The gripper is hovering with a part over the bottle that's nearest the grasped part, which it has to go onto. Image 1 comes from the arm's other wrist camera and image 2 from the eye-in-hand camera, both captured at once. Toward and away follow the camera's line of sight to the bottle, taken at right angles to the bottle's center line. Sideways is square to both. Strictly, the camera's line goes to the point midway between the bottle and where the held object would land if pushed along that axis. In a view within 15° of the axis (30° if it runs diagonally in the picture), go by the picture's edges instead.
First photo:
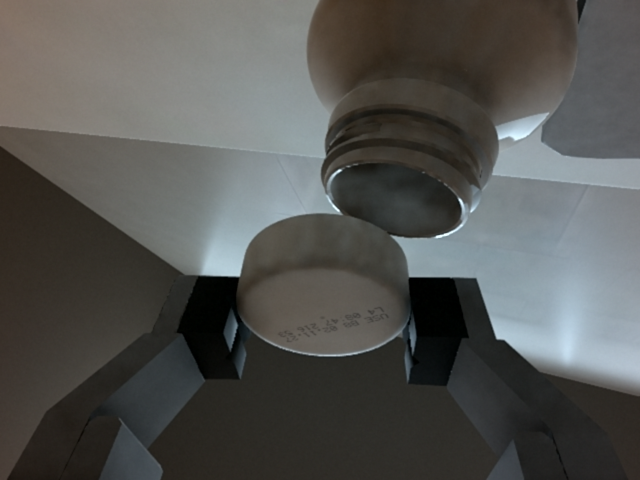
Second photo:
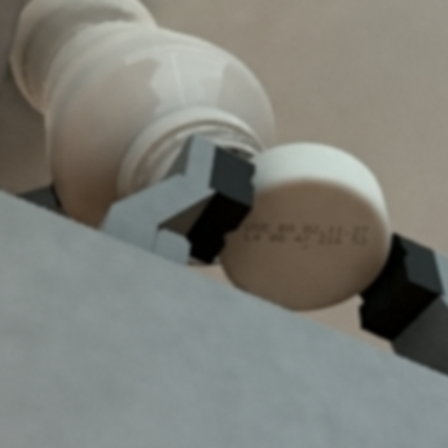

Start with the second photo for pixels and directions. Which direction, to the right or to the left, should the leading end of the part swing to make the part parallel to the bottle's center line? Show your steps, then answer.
Leading end at (300, 215)
10 mm back along its center line: (303, 241)
If it were straight, that would be at (320, 233)
The difference has a component of 17.8 px to the left
At about 4.56 px/mm, that's 17.8 / 4.56 = 3.9 mm
Its back end leans asin(3.9 / 10) = 23° that way, so its leading end points to the right
Final answer: left
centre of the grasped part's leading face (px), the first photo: (325, 270)
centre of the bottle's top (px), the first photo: (392, 205)
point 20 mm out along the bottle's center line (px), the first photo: (370, 286)
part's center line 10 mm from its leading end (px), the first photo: (323, 306)
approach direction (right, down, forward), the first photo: [0.30, -0.88, 0.37]
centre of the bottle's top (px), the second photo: (216, 207)
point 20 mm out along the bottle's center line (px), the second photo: (247, 243)
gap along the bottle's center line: 16.1 mm
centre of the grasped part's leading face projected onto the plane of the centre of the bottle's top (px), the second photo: (272, 188)
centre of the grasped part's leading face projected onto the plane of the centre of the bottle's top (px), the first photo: (343, 213)
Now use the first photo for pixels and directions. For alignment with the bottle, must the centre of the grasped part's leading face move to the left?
no
